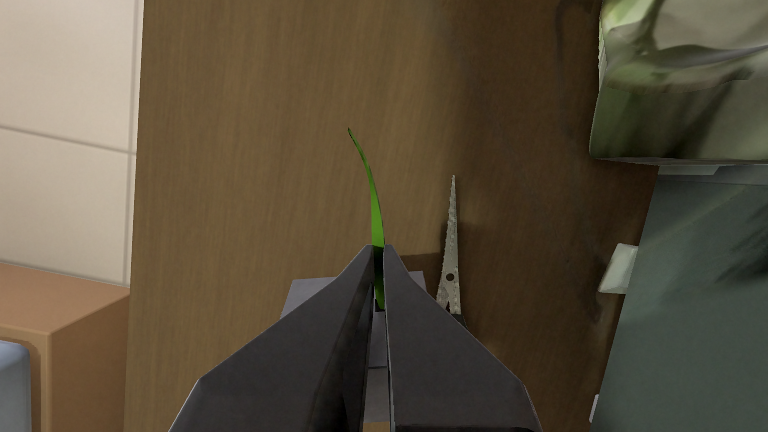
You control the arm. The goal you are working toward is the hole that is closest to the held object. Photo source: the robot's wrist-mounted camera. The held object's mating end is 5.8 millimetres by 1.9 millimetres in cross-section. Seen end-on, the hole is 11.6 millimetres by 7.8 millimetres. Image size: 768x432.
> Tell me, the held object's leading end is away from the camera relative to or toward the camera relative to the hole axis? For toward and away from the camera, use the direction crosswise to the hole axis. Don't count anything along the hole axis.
toward
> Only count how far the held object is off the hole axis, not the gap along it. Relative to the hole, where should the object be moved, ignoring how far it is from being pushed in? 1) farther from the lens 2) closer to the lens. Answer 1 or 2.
1
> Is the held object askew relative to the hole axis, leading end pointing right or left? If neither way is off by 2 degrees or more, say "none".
none
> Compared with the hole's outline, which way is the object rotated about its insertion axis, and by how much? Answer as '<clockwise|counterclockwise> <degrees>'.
clockwise 10
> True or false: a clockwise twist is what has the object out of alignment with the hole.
True
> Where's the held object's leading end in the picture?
[382, 307]
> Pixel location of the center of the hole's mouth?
[387, 304]
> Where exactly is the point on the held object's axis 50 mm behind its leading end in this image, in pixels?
[374, 215]
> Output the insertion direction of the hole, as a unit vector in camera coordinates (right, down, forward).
[0.07, 0.84, 0.53]
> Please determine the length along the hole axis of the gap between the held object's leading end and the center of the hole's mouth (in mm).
2.1 mm
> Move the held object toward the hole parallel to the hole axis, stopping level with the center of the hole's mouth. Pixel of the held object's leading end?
[382, 310]
